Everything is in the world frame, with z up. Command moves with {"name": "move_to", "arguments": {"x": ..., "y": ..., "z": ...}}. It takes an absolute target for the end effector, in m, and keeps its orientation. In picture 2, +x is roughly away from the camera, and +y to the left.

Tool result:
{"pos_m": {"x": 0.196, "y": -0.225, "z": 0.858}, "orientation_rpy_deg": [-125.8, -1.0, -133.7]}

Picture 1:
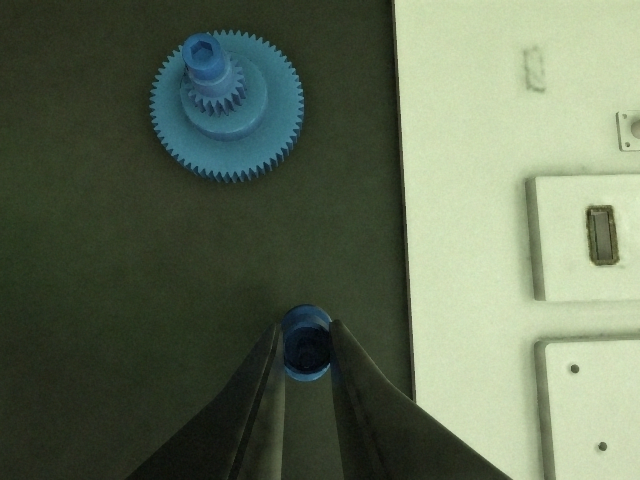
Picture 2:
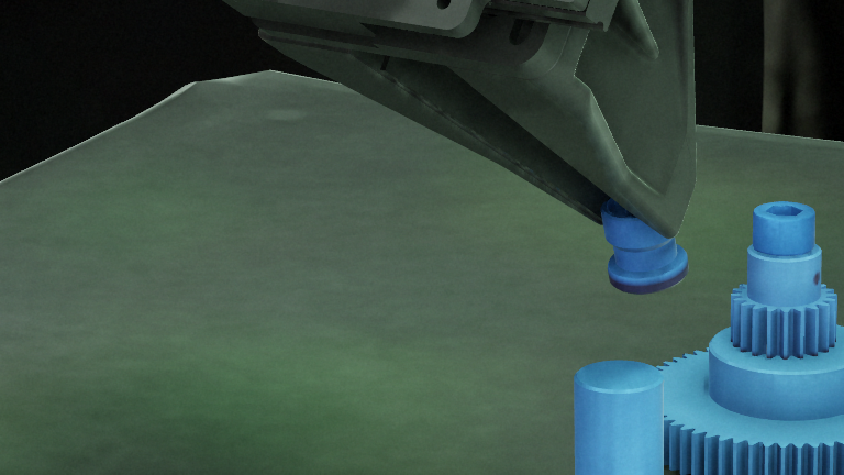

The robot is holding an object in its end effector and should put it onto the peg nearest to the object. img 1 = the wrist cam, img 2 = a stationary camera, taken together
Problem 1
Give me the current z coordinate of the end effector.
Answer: 0.858
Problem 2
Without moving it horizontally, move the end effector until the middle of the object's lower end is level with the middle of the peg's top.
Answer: {"name": "move_to", "arguments": {"x": 0.196, "y": -0.225, "z": 0.842}}
